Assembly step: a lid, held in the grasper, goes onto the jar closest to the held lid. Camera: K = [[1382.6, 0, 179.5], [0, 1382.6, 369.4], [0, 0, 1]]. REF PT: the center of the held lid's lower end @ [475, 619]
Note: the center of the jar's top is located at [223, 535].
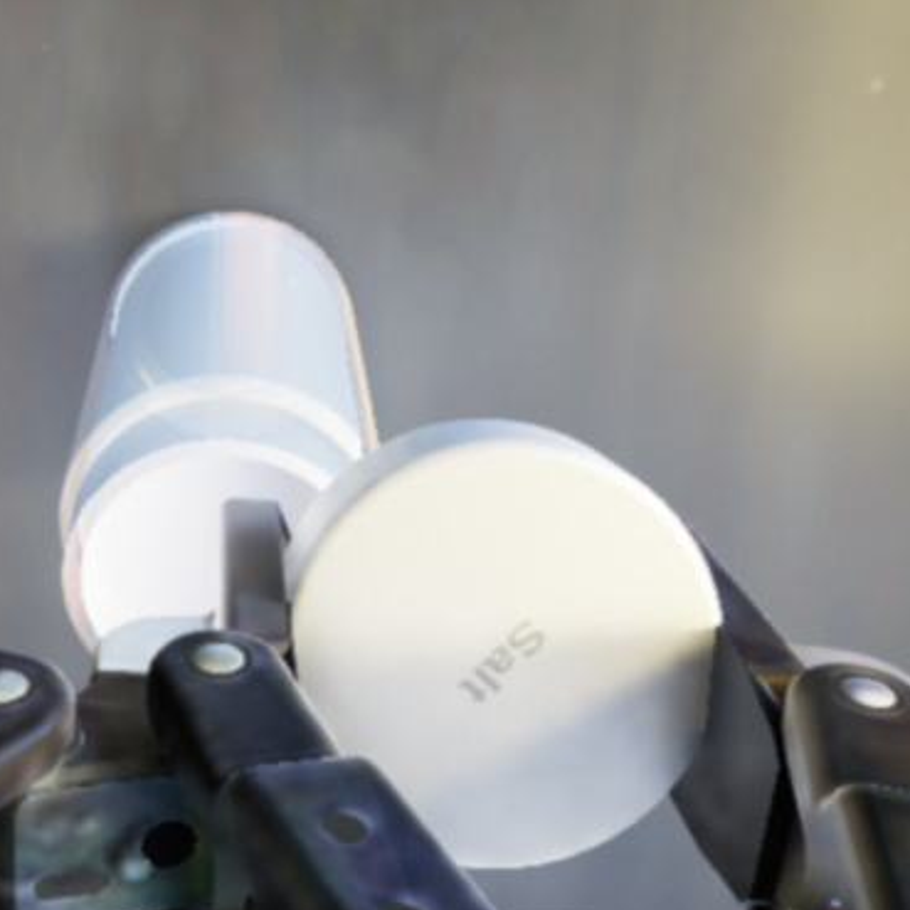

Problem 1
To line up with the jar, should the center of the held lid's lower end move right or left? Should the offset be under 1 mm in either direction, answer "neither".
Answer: left
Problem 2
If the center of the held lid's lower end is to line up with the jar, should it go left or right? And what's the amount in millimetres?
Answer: left, 28.2 mm
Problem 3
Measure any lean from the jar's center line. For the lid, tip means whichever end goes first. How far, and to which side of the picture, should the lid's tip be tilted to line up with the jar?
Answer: 4° to the right
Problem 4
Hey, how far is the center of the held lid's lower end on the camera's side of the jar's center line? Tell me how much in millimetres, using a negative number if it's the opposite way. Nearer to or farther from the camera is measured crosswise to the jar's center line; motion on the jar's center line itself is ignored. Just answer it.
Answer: 2.6
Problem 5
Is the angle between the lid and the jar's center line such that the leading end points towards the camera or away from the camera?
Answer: away
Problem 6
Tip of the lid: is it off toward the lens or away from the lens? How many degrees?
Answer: Away from the lens, 16°
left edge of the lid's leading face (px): [271, 644]
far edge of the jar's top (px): [243, 669]
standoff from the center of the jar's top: 28.0 mm
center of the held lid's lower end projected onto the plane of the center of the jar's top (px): [442, 494]
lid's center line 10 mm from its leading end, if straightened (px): [491, 675]
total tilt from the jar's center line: 16°
